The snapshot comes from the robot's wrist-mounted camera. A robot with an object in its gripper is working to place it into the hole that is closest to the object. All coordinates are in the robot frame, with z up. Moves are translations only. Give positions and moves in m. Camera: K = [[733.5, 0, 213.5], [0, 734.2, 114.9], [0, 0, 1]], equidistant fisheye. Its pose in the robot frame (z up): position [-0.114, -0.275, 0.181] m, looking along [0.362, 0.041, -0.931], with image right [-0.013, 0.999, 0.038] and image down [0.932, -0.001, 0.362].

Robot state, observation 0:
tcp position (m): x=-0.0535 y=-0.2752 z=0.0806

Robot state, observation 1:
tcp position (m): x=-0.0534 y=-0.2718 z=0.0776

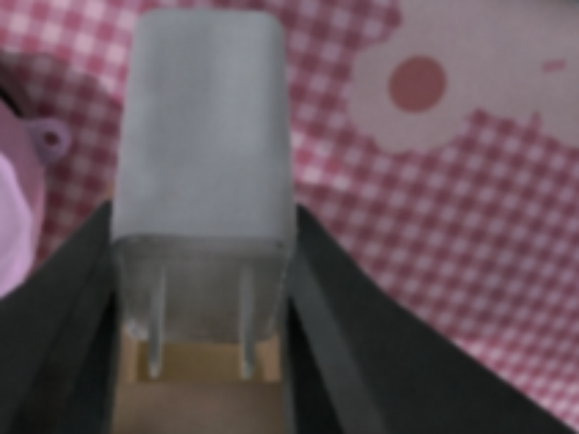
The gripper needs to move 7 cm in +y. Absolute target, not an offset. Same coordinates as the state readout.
x=-0.0534 y=-0.2018 z=0.0776

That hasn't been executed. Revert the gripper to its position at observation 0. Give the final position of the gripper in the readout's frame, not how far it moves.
x=-0.0535 y=-0.2752 z=0.0806

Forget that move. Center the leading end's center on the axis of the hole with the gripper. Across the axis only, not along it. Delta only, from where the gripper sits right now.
x=0.0000 y=-0.0002 z=0.0001
